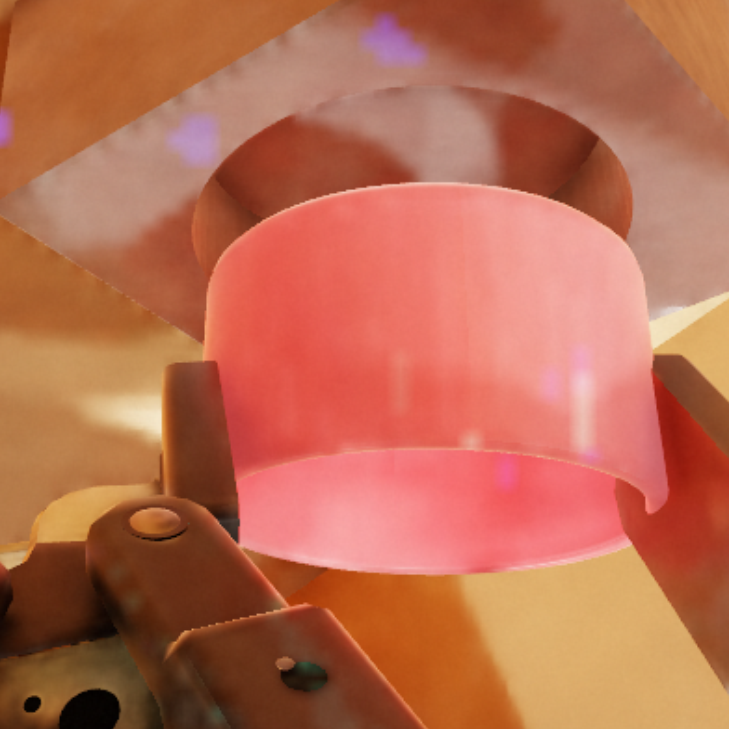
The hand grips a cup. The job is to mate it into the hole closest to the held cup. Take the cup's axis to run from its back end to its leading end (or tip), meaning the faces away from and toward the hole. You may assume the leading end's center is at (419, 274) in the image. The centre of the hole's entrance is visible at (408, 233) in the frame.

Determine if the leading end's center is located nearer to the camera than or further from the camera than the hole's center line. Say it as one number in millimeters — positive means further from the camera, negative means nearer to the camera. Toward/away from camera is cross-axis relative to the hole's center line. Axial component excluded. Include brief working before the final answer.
Leading end at (419, 274), hole at (408, 233)
Gap along the axis ≈ 6.6 mm
Pushed straight in, it lands at (416, 231)
Its miss has a component of 1.4 px nearer to the camera
Scale that way ≈ 4.7 px/mm
Offset = 1.4 / 4.7 = 0.3 mm
Final answer: -0.3

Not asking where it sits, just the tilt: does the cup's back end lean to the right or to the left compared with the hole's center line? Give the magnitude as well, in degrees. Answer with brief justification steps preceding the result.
Leading end at (419, 274)
30 mm back along its center line: (427, 509)
If it were straight, that would be at (440, 492)
The difference has a component of 14.7 px to the left
At about 8.93 px/mm, that's 14.7 / 8.93 = 1.6 mm
Its back end leans asin(1.6 / 30) = 3° that way, so its leading end points to the right
Final answer: 3° left

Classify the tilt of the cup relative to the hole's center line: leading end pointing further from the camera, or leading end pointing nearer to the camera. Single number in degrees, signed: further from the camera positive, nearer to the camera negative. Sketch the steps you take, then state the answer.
If it were straight, the cup would be seen about 55° from end-on
It's seen about 65° from end-on
Its back end leans 65 - 55 = 10° further from the camera, so its leading end points nearer to the camera
Final answer: -10

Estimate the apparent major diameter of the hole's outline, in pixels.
442

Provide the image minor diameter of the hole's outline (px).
262

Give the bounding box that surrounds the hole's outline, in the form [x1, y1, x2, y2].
[192, 85, 633, 350]

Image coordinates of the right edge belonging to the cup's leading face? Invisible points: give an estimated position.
(631, 266)

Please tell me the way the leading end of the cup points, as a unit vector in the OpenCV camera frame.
[0.05, -0.89, 0.46]
